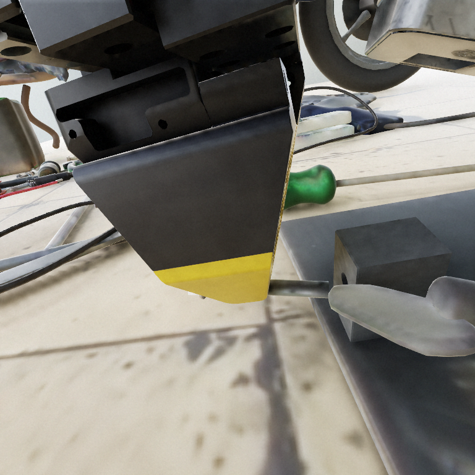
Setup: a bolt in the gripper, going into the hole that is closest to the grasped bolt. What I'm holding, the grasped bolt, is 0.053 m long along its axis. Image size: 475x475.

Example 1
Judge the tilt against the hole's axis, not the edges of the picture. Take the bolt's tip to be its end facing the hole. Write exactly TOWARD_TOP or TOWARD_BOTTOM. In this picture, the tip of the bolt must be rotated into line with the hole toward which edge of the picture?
TOWARD_TOP
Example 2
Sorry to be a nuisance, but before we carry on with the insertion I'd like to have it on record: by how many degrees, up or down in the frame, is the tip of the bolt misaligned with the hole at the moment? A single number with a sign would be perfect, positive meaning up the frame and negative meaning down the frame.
-12°
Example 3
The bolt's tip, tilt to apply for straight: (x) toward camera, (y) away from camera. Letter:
y
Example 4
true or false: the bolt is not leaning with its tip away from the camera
true
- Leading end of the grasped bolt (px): (328, 289)
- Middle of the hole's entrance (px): (344, 281)
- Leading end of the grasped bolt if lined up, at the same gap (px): (328, 284)
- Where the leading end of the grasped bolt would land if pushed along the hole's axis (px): (344, 287)
